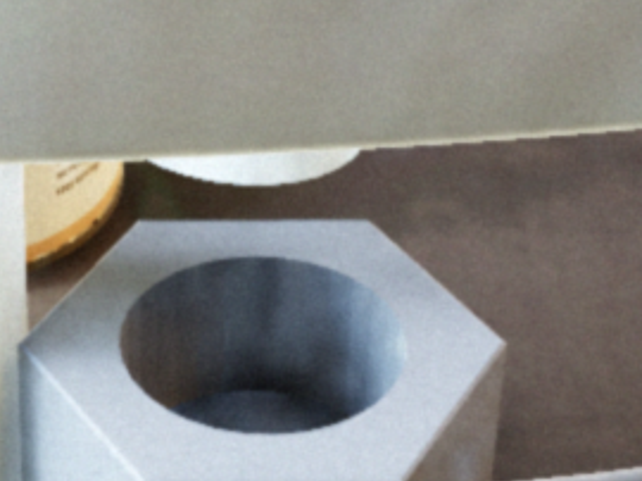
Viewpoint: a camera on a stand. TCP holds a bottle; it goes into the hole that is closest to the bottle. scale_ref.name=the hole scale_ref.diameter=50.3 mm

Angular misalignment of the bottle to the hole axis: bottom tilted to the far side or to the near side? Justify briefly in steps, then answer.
Bottom at (230,109)
10 mm back along its center line: (237,59)
If it were straight, that would be at (232,60)
The difference has a component of 1.3 px to the far side
At about 3.06 px/mm, that's 1.3 / 3.06 = 0.4 mm
Its top leans asin(0.4 / 10) = 2° that way, so its bottom points to the near side
Answer: Near side
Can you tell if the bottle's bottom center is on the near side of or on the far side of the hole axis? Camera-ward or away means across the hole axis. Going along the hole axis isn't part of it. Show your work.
Bottom at (230,109), hole at (262,341)
Gap along the axis ≈ 31.7 mm
Pushed straight in, it lands at (226,254)
Its miss has a component of 85.7 px to the far side
Scale that way ≈ 3.37 px/mm
Offset = 85.7 / 3.37 = 25.4 mm
Answer: Far side
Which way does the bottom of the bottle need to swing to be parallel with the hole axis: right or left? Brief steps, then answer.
Bottom at (230,109)
10 mm back along its center line: (237,59)
If it were straight, that would be at (232,60)
The difference has a component of 5.7 px right
At about 5.75 px/mm, that's 5.7 / 5.75 = 1.0 mm
Its top leans asin(1.0 / 10) = 6° that way, so its bottom points left
Answer: Right
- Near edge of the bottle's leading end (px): (227,183)
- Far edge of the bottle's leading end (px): (233,41)
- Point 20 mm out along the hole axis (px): (266,249)
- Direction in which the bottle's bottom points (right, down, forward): [-0.12, 0.81, 0.57]
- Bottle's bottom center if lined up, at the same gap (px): (268,193)
